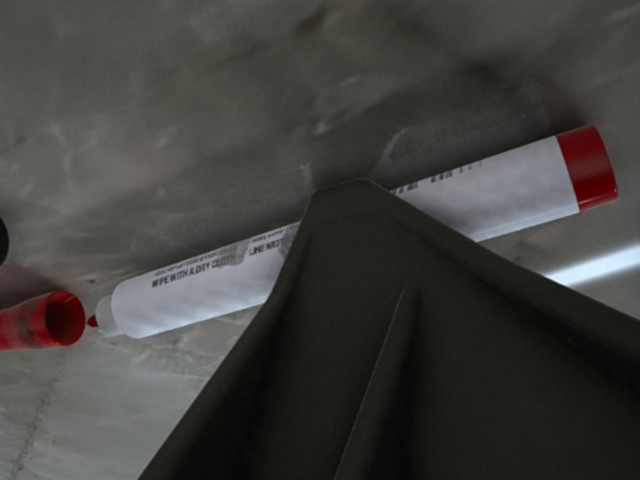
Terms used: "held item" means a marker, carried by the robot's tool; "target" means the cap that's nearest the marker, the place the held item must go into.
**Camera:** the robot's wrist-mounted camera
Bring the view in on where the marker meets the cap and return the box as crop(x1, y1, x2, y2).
crop(0, 240, 210, 450)
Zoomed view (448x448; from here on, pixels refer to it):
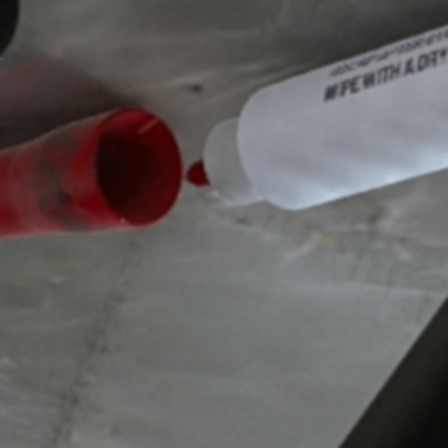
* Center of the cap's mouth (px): (139, 166)
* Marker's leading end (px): (186, 178)
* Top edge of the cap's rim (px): (129, 112)
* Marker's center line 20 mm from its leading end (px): (320, 136)
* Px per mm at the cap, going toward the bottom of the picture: 8.6
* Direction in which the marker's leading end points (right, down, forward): [-0.88, 0.28, 0.39]
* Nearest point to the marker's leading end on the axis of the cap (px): (185, 156)
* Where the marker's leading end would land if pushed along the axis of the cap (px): (140, 187)
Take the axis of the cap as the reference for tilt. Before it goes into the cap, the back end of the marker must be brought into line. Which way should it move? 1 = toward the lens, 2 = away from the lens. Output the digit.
2
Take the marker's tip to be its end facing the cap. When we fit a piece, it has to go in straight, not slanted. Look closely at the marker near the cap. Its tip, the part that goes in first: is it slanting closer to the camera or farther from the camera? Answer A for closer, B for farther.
B
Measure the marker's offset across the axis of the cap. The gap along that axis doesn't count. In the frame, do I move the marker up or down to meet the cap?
up
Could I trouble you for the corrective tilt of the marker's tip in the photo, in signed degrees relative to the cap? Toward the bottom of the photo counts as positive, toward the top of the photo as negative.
-4°
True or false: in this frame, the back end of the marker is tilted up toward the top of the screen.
True
